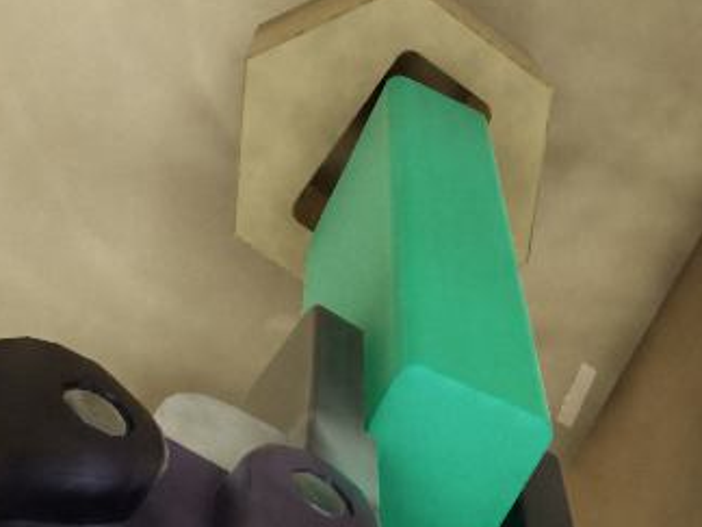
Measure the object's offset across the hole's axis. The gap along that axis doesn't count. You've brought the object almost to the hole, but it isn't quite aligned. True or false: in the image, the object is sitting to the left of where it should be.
False
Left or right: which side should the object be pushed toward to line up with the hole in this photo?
left
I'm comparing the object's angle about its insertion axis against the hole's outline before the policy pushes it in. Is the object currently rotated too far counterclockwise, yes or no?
Yes.
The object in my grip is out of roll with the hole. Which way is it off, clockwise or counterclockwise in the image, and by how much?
Counterclockwise, by 10°.
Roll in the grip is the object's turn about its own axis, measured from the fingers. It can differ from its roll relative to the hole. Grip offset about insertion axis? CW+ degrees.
-10°
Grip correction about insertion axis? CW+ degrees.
+10°
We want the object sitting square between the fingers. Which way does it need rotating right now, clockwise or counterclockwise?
It needs rotating clockwise, by 10°.
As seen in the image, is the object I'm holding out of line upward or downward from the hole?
downward
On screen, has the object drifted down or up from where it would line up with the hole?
Down
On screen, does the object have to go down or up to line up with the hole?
Up
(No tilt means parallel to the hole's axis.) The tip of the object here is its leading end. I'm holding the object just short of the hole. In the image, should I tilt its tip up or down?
Down
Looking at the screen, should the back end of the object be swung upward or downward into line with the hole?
upward
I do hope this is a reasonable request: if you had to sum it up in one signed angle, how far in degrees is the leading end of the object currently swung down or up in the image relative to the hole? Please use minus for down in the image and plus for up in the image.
+6°
